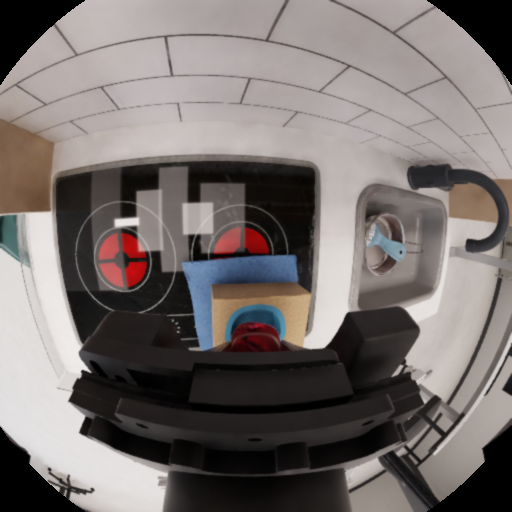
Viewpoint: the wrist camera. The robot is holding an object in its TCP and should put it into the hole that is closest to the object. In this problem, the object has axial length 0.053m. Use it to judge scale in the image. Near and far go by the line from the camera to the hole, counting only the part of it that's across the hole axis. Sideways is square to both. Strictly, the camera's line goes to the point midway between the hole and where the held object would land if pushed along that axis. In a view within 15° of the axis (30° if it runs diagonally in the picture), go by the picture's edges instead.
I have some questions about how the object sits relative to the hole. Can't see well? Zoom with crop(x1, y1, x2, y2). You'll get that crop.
crop(200, 260, 320, 380)
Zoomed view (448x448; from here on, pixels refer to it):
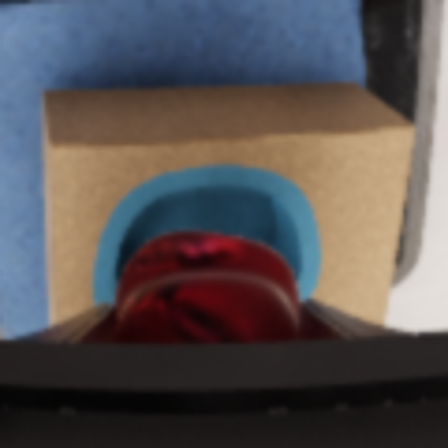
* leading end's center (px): (204, 295)
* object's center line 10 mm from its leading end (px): (205, 325)
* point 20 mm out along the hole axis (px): (233, 318)
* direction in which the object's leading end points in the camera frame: [-0.01, -0.29, 0.96]
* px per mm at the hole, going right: 4.4
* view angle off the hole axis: 34°
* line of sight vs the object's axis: 39°
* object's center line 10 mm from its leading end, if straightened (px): (216, 320)
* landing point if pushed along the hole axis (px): (199, 282)
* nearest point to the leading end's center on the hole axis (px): (215, 282)

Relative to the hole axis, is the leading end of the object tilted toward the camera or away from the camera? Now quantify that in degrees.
1° toward

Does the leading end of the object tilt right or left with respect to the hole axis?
right

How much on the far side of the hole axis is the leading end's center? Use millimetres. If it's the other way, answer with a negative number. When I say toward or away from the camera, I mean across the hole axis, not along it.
+2.1

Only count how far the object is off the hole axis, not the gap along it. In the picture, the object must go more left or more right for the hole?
More right

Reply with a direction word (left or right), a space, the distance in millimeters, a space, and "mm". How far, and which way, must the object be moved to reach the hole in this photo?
right 3.3 mm
